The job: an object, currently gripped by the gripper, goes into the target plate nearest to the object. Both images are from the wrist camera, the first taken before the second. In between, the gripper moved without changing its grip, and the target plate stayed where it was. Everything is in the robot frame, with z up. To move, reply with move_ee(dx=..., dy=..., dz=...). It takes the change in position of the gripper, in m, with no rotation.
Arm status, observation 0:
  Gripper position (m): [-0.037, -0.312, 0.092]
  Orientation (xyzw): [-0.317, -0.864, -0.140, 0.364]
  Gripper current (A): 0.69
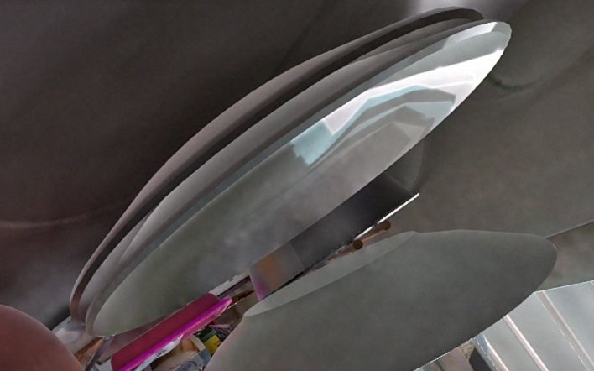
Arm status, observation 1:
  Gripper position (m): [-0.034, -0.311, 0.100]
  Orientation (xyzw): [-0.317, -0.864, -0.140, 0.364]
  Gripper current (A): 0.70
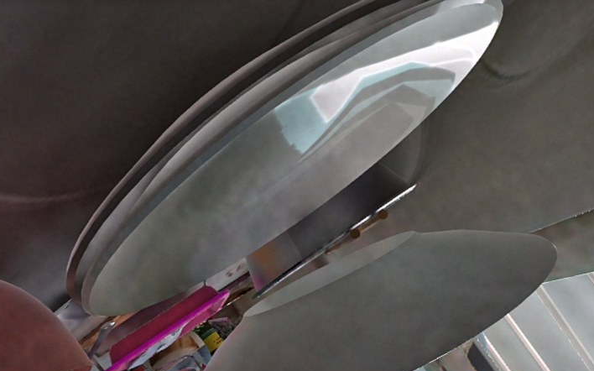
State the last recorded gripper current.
0.70 A

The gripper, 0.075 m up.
move_ee(dx=0.000, dy=0.000, dz=0.075)

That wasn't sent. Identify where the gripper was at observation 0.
[-0.037, -0.312, 0.092]
